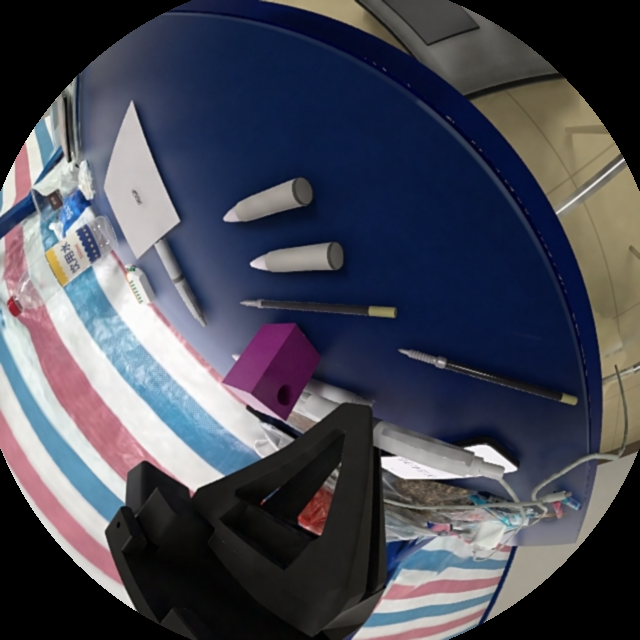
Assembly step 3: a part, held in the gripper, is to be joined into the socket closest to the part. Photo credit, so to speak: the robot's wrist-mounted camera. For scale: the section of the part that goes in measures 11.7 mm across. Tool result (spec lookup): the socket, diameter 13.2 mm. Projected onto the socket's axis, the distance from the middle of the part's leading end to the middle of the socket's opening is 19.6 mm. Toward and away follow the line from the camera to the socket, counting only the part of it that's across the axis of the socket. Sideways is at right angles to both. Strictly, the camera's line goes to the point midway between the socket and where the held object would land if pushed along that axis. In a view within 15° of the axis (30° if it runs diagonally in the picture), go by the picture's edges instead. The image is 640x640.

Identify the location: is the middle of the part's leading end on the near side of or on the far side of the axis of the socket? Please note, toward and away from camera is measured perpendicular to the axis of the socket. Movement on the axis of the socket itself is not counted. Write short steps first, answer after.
Leading end at (312, 403), socket at (285, 395)
Gap along the axis ≈ 19.6 mm
Pushed straight in, it lands at (287, 397)
Its miss has a component of 2.4 px to the far side
Scale that way ≈ 1.23 px/mm
Offset = 2.4 / 1.23 = 2.0 mm
Answer: Far side
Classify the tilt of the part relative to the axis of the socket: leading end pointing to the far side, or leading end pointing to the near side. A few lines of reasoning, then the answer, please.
Leading end at (312, 403)
50 mm back along its center line: (395, 439)
If it were straight, that would be at (402, 422)
The difference has a component of 2.3 px to the near side
At about 0.75 px/mm, that's 2.3 / 0.75 = 3.1 mm
Its rear end leans asin(3.1 / 50) = 4° that way, so its leading end points to the far side
Answer: Far side
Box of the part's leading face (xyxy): [304, 394, 320, 413]
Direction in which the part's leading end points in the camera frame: [-0.69, -0.08, 0.72]
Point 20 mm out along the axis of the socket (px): (311, 401)
